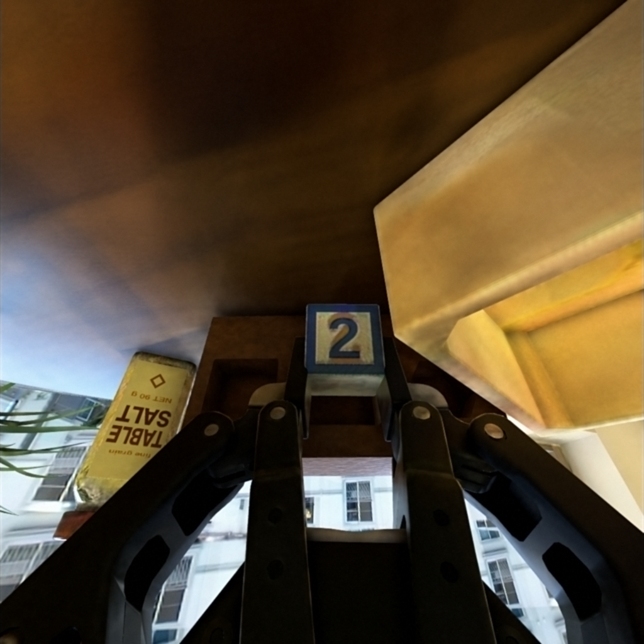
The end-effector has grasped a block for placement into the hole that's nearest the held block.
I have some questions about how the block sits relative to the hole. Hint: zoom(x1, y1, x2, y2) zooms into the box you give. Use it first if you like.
zoom(240, 300, 440, 500)
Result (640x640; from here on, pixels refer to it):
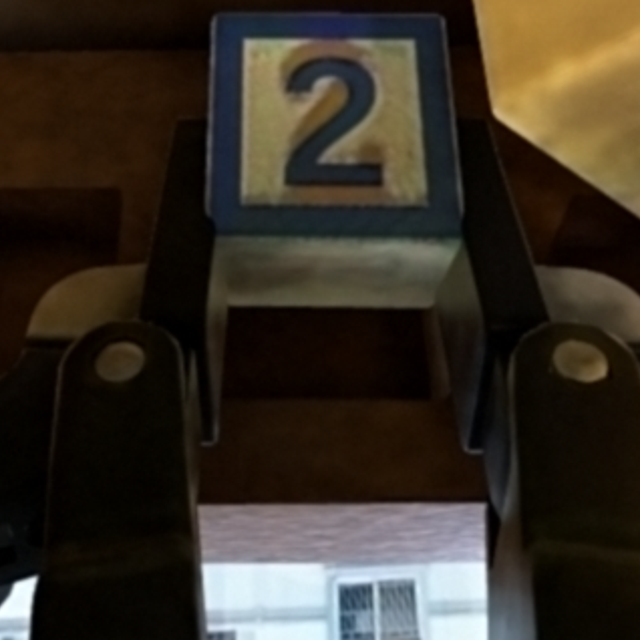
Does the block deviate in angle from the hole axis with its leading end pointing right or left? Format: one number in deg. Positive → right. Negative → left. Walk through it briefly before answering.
Leading end at [325, 204]
20 mm back along its center line: [331, 151]
If it were straight, that would be at [329, 129]
The difference has a component of 2.6 px right
At about 7.68 px/mm, that's 2.6 / 7.68 = 0.3 mm
Its rear end leans asin(0.3 / 20) = 1° that way, so its leading end points left
Answer: -1
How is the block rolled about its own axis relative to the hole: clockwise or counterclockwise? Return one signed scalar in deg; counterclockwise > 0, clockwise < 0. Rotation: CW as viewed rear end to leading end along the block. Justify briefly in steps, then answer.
Across its leading end, its midline runs from [225, 205] to [426, 204]
Matched to the hole, that would run from [225, 206] to [426, 203]
So it's rolled about 1° clockwise
Answer: -1
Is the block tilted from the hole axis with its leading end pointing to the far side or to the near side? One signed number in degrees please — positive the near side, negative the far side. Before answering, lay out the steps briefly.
Leading end at [325, 204]
20 mm back along its center line: [331, 151]
If it were straight, that would be at [329, 129]
The difference has a component of 20.4 px to the near side
At about 6.41 px/mm, that's 20.4 / 6.41 = 3.2 mm
Its rear end leans asin(3.2 / 20) = 9° that way, so its leading end points to the far side
Answer: -9
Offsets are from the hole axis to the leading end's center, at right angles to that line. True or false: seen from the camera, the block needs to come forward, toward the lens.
True
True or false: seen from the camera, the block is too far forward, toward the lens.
False
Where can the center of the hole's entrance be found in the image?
[323, 283]
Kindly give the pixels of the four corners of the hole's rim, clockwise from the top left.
[214, 184], [424, 182], [451, 399], [206, 401]
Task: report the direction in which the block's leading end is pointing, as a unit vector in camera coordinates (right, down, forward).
[0.02, 0.47, 0.88]
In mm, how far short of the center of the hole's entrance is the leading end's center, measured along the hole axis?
9.6 mm
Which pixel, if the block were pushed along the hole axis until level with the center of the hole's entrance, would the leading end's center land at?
[323, 235]
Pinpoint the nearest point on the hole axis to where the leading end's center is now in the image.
[325, 254]
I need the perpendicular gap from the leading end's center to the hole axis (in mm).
8.1 mm
